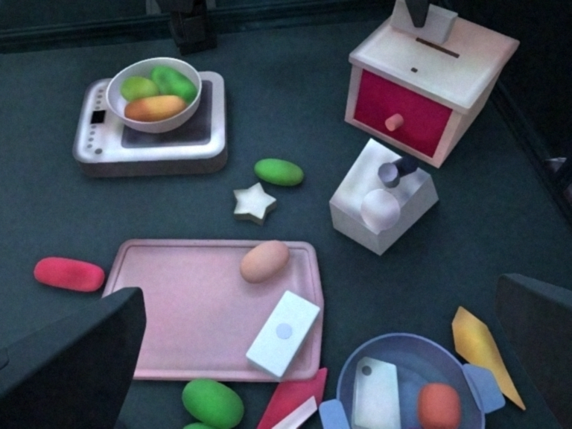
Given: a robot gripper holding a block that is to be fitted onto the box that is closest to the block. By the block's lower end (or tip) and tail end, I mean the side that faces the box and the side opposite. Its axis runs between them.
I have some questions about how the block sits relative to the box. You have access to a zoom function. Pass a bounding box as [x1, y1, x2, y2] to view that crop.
[220, 0, 530, 310]
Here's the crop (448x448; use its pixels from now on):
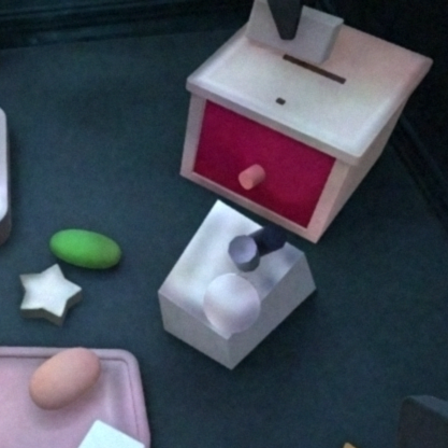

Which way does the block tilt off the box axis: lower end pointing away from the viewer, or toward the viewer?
Toward

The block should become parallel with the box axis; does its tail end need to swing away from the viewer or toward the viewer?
Toward

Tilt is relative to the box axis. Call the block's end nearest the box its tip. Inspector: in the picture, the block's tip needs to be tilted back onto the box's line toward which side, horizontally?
Right

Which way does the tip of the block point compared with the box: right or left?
Left

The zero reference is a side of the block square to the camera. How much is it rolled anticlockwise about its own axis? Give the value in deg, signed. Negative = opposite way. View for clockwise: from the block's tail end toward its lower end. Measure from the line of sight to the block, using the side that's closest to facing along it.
-15

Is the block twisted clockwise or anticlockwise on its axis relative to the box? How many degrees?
Anticlockwise, 2°

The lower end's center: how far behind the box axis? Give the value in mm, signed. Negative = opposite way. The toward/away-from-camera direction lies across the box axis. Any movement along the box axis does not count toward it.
16.8

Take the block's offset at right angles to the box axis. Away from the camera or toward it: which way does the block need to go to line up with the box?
toward

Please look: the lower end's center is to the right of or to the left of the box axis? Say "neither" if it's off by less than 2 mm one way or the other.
Left

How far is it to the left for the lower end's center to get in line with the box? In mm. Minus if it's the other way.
-25.6
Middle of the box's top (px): [311, 69]
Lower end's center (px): [286, 47]
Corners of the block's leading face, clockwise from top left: [243, 36], [254, 30], [329, 58], [320, 65]
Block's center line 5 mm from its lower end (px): [288, 41]
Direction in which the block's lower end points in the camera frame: [-0.14, 0.72, 0.68]
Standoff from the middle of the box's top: 3.8 mm
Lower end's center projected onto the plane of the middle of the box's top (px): [285, 51]
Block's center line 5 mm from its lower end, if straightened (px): [287, 42]
